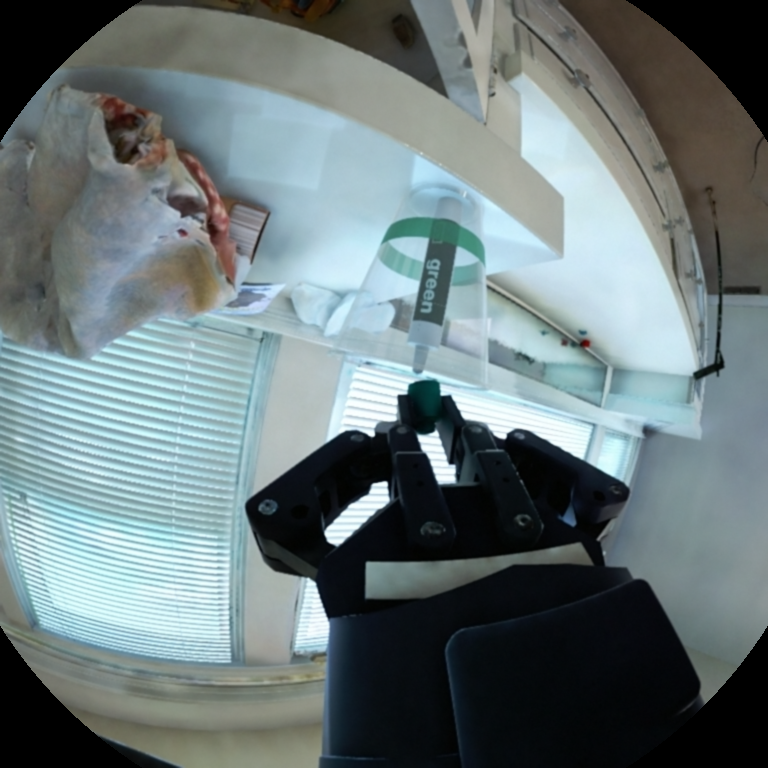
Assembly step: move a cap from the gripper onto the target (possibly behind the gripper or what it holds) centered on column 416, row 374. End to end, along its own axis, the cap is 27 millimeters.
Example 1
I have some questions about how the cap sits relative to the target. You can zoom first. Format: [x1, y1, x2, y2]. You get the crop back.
[360, 350, 460, 450]
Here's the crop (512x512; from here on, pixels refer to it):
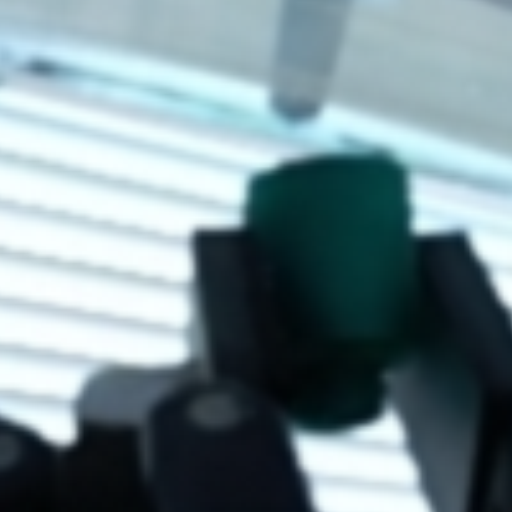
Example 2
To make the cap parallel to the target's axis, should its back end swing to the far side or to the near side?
Far side
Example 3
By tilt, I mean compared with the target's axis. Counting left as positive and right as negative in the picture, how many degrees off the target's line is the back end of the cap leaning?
-14°
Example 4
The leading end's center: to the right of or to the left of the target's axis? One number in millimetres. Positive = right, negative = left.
4.8
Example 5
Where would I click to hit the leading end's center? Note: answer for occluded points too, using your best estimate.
(325, 177)
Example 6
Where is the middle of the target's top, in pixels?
(290, 125)
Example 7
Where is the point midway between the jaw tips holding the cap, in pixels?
(322, 308)
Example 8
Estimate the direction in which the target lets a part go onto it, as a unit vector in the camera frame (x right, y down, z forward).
[0.22, -0.98, 0.01]
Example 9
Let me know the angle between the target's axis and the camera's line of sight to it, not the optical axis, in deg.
86 deg
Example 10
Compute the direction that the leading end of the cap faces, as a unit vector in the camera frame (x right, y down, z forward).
[0.00, -0.94, 0.34]
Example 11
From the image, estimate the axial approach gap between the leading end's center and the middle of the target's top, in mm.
4.3 mm
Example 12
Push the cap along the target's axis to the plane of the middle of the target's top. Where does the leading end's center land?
(334, 138)
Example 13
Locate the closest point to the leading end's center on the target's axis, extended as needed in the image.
(281, 165)
